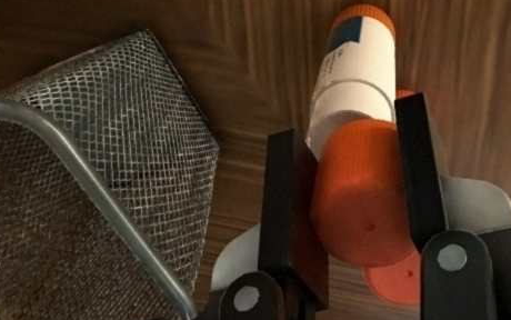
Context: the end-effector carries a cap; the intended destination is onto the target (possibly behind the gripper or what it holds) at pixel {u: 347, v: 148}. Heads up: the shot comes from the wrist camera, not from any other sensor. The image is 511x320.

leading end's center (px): (372, 163)
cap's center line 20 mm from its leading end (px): (369, 214)
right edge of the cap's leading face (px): (425, 168)
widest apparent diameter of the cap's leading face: 107 px
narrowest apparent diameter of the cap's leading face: 86 px
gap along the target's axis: 10.2 mm
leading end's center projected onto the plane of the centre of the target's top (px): (373, 144)
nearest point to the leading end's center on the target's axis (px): (345, 168)
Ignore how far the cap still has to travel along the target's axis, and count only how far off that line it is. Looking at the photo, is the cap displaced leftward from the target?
No
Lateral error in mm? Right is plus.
6.9 mm
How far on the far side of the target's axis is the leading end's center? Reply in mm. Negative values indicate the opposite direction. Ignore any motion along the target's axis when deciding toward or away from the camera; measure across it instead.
-2.2
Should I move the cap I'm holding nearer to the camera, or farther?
I should move it farther.
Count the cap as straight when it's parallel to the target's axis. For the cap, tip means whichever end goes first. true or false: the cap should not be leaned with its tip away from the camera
false
